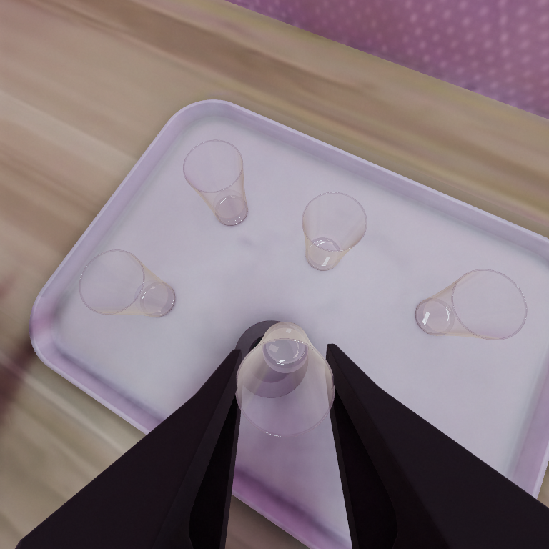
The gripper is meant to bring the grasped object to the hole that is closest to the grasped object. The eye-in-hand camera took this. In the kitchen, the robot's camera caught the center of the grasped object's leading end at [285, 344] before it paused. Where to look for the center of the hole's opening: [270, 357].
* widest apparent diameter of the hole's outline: 49 px
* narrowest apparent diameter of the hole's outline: 46 px
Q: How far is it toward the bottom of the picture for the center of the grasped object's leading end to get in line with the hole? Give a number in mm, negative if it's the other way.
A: 7.1
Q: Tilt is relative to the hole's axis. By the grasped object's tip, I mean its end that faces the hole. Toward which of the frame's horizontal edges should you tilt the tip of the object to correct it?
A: Toward the bottom edge
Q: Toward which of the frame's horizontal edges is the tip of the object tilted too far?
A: Toward the top edge
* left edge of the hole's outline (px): [247, 357]
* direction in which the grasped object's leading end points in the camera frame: [0.05, -0.03, 1.00]
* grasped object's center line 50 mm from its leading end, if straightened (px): [283, 340]
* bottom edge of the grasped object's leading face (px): [285, 366]
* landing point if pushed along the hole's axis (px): [285, 344]
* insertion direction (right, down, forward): [0.05, 0.25, 0.97]
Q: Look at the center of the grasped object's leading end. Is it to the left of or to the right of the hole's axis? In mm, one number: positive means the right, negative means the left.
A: 8.2
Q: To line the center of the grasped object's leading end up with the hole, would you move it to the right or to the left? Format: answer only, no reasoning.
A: left
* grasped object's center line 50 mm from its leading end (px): [284, 382]
